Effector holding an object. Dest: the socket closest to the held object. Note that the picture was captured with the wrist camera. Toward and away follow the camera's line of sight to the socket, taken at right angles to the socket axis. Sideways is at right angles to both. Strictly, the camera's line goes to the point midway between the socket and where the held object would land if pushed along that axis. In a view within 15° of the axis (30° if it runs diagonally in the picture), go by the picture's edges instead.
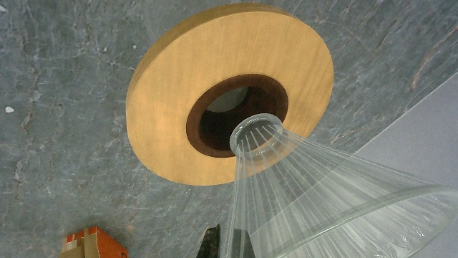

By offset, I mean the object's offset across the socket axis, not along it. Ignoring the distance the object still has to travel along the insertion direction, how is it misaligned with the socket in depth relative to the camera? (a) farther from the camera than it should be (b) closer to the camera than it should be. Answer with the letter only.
a
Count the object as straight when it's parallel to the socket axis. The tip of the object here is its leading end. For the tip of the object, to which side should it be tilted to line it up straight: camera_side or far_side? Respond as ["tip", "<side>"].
["tip", "camera_side"]
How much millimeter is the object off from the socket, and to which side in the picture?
4.4 mm to the right
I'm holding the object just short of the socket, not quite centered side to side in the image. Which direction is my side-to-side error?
Rightward.
